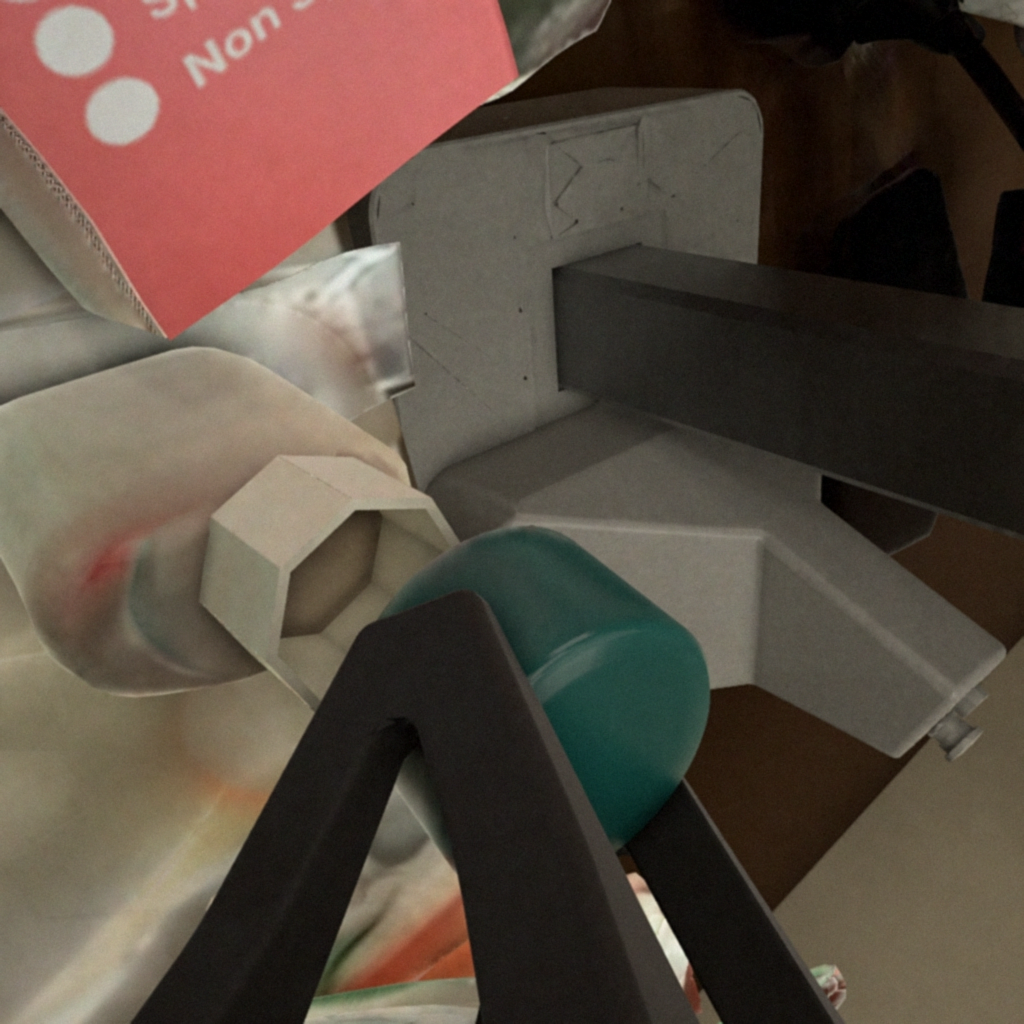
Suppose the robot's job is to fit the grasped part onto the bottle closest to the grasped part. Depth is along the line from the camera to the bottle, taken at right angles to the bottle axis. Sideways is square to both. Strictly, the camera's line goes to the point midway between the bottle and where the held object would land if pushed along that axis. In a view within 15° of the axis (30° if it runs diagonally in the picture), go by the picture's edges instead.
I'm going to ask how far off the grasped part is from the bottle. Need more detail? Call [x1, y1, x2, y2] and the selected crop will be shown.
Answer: [80, 320, 710, 950]
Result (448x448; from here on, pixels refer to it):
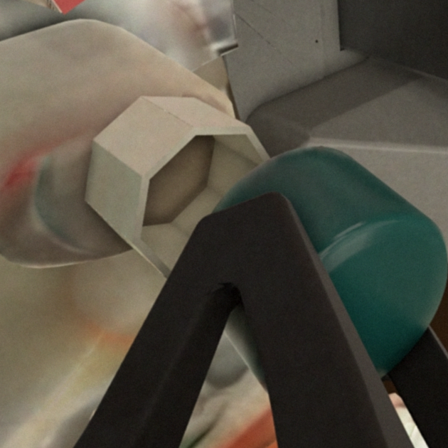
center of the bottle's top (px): (209, 202)
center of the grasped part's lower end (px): (288, 238)
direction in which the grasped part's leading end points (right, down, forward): [-0.54, -0.44, 0.72]
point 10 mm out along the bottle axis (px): (242, 225)

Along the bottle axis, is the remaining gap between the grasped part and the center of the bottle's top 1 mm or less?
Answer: no
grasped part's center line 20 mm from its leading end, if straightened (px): (370, 293)
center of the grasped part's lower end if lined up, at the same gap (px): (249, 231)
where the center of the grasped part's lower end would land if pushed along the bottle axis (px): (246, 211)

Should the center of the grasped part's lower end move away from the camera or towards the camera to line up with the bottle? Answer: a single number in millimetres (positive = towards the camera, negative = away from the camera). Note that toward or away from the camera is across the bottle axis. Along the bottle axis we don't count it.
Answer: 8.9

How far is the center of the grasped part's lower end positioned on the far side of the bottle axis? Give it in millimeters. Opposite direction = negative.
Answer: 8.9

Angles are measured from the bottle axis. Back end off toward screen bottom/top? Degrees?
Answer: Toward screen bottom, 9°

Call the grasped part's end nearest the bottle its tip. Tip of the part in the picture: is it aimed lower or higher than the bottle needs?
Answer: higher
